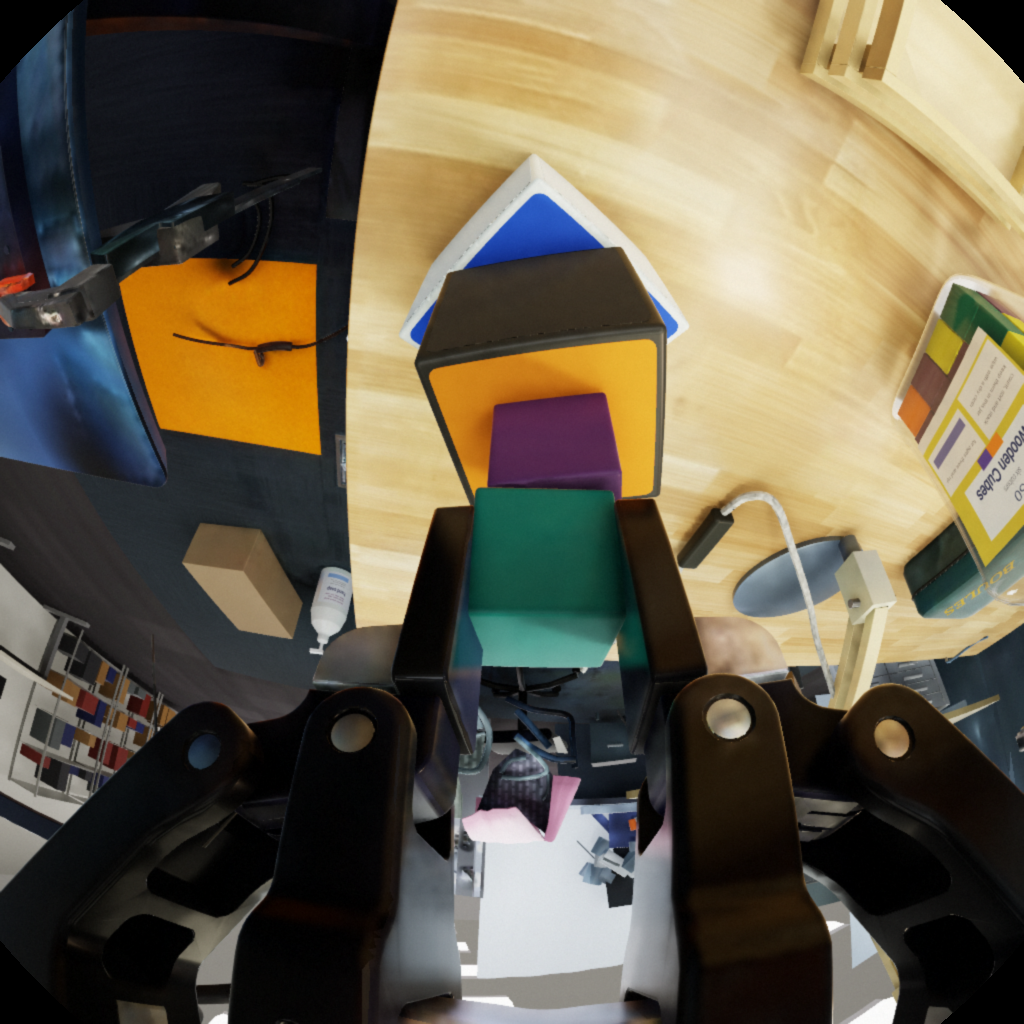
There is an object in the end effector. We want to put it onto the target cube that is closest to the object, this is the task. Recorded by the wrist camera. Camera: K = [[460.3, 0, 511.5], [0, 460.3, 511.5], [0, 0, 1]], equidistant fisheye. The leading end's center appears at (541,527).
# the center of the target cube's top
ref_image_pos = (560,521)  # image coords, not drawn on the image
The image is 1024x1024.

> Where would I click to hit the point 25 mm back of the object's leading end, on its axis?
(542,644)
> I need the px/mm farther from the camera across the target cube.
3.0
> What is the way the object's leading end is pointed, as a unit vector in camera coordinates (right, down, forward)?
[0.03, -0.79, 0.61]
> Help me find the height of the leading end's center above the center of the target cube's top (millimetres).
1.3 mm
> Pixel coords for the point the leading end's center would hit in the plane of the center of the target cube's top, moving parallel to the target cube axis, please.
(541,522)
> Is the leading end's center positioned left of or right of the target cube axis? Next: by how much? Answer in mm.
left, 3.8 mm
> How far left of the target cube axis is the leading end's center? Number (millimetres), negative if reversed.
+3.8
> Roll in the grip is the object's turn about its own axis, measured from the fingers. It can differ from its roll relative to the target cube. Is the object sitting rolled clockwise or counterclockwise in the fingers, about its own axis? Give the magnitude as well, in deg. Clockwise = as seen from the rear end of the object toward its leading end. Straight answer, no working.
clockwise, 5.4°
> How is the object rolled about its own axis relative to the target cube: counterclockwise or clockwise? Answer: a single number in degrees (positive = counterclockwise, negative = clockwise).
-10.0
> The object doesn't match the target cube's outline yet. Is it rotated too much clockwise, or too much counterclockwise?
It's rotated too much clockwise.
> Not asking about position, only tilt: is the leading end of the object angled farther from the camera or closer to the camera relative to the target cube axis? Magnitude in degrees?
closer, 1.2°
